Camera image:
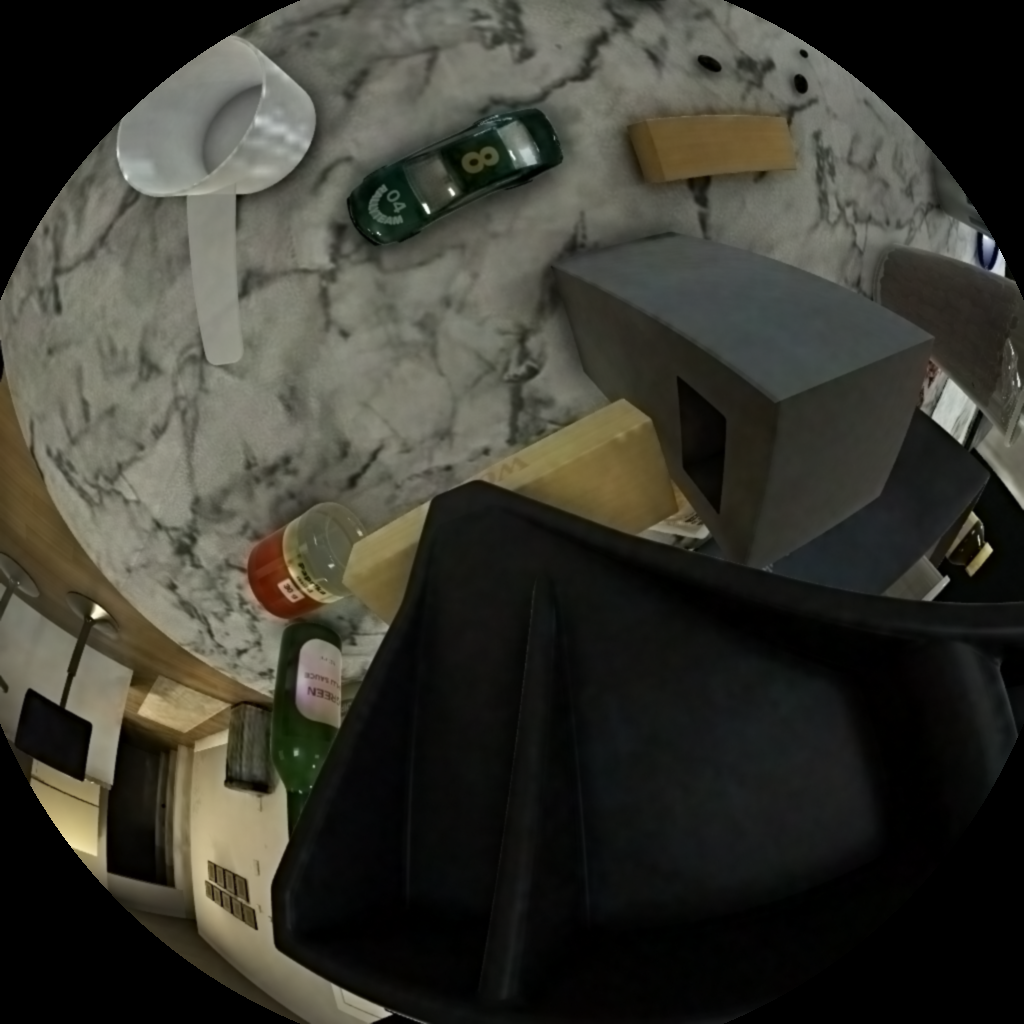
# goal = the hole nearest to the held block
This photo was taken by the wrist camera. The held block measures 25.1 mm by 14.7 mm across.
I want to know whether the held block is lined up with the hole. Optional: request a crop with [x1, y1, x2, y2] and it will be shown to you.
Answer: [140, 240, 750, 850]
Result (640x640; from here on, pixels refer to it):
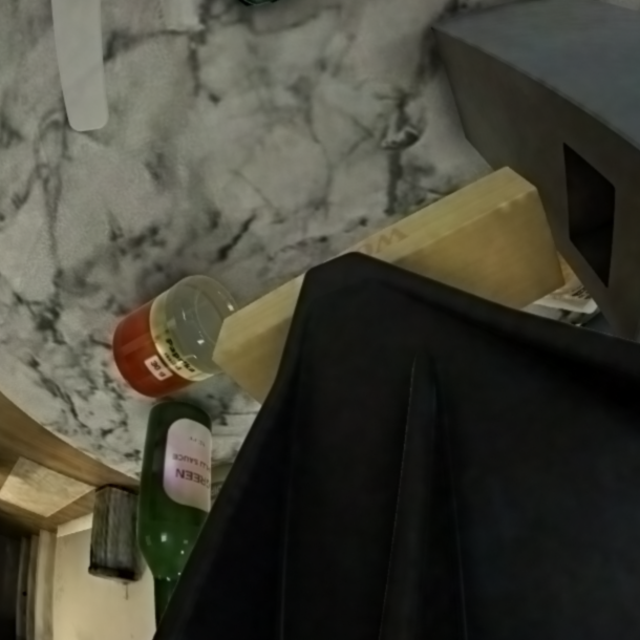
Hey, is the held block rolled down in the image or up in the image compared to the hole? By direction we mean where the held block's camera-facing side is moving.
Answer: up
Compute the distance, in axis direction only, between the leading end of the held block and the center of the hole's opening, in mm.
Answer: 10
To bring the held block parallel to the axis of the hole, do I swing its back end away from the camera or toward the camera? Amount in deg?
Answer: 3° toward
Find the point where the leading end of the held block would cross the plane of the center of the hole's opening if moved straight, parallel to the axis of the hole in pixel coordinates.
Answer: [577, 209]
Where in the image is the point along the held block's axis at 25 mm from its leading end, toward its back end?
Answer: [435, 278]
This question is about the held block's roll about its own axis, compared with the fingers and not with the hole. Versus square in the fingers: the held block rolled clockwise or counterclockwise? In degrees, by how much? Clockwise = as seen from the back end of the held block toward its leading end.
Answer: 12° counterclockwise
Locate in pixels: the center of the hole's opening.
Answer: [588, 217]
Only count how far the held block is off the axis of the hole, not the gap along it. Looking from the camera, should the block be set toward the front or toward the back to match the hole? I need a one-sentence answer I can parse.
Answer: It should be set toward the front.
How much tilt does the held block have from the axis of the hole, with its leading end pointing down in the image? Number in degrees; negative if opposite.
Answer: -5
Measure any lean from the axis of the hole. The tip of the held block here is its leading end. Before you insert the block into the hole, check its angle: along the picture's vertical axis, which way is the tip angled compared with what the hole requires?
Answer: Up
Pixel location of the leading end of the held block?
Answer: [538, 225]
